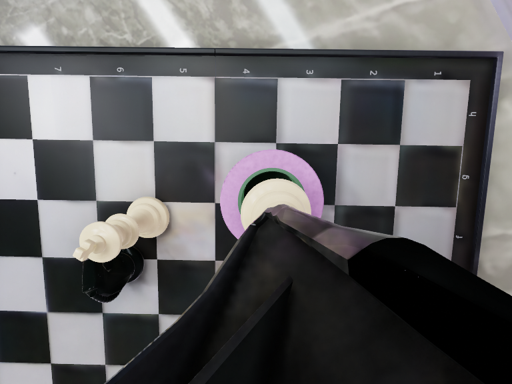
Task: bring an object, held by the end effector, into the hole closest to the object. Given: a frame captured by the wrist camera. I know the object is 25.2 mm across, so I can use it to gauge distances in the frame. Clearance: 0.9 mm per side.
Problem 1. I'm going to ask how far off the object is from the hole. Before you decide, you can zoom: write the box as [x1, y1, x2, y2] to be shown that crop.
[200, 130, 330, 260]
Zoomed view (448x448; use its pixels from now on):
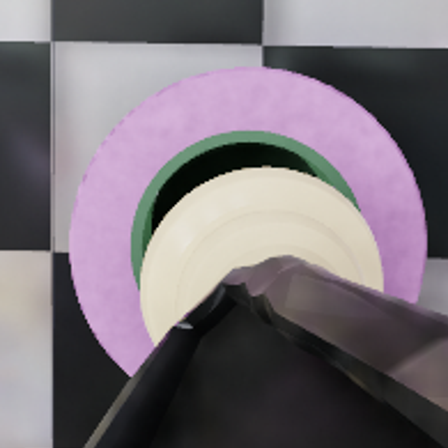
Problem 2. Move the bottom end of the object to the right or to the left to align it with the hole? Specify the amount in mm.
left, 0.2 mm
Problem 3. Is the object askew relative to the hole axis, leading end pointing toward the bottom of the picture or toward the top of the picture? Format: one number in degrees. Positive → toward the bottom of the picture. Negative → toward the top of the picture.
-6
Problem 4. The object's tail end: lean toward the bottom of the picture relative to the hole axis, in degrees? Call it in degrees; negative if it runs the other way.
6
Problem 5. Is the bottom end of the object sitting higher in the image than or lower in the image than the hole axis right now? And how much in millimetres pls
lower, 0.3 mm
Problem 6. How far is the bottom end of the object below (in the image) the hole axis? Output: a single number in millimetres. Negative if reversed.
0.3
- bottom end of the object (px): [258, 281]
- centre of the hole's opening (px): [247, 248]
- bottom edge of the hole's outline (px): [247, 351]
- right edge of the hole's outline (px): [354, 248]
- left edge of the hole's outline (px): [142, 248]
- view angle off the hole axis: 9 deg
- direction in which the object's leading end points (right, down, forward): [-0.08, -0.21, 0.97]
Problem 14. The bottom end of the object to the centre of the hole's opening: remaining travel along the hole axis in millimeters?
Can't tell exactly from nearly end-on: about 14 to 27 mm. A side view would help.
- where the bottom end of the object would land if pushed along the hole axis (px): [249, 250]
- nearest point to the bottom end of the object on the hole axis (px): [256, 279]
